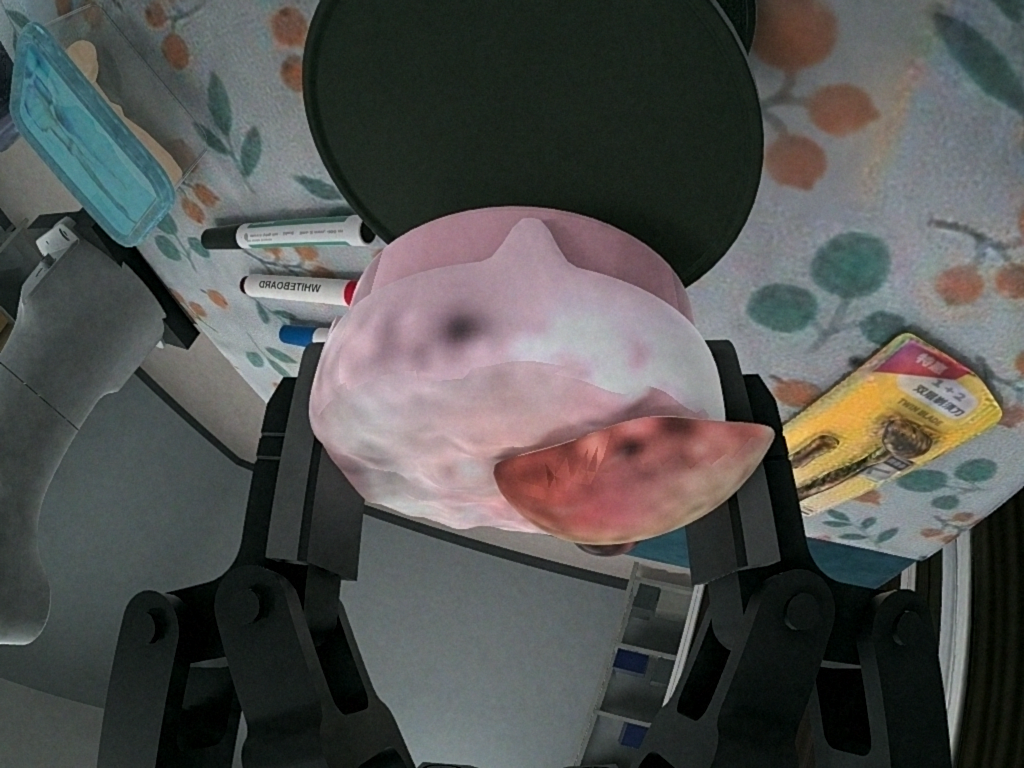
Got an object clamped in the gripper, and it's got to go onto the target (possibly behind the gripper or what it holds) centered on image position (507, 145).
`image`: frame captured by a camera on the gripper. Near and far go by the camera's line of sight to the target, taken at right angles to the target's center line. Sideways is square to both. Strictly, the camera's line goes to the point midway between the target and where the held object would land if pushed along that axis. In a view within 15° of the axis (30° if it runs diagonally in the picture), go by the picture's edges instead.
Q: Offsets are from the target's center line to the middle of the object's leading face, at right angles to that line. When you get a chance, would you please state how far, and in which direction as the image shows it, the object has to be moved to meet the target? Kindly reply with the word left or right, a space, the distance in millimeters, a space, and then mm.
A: left 17.8 mm
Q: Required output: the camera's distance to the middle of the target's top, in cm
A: 9.2 cm
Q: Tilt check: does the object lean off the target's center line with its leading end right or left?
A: Left
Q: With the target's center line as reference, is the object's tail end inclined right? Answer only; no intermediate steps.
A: Yes
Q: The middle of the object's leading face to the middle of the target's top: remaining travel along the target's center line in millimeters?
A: 17.4 mm
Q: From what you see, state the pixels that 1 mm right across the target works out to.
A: 5.8
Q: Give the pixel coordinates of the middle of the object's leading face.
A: (521, 331)
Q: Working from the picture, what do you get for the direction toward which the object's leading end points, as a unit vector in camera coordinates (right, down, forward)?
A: [0.05, -0.86, 0.51]
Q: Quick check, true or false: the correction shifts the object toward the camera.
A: True
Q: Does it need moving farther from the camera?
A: No.
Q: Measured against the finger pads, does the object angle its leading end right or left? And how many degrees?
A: Right, 2 degrees
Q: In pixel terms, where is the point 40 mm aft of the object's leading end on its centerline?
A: (510, 549)
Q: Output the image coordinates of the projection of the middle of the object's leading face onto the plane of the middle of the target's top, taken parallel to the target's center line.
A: (549, 269)
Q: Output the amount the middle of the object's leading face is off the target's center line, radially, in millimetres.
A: 28.9 mm
